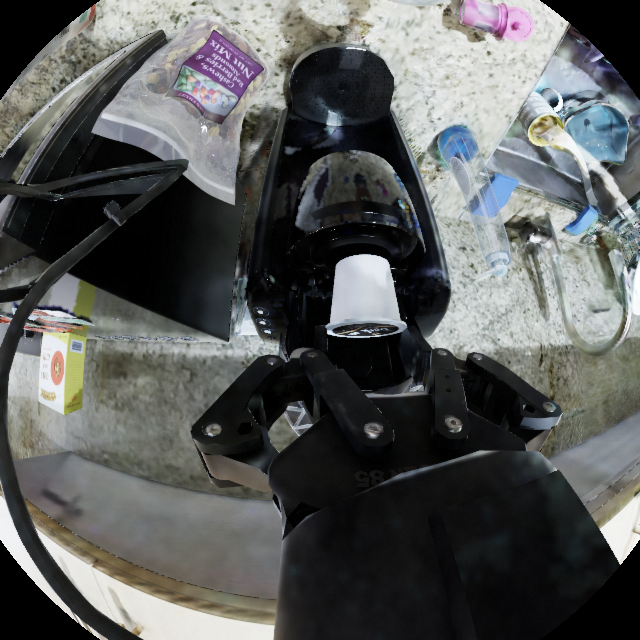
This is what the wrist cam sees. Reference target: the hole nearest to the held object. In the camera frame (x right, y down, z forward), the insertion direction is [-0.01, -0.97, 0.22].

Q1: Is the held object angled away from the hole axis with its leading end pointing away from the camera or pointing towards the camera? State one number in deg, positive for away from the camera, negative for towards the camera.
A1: 0.4
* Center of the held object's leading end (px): x=362, y=266
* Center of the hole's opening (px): x=357, y=259
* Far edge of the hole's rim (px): x=358, y=272
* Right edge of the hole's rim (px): x=391, y=258
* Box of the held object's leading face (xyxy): [335, 254, 389, 277]
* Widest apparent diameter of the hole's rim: 68 px
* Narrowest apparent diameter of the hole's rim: 30 px
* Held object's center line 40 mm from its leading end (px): x=365, y=325
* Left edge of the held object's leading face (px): x=335, y=268

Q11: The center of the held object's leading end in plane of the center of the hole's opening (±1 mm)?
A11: No
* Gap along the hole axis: 0.65 cm
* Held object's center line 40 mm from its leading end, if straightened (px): x=365, y=325
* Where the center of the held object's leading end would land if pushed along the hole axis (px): x=361, y=258
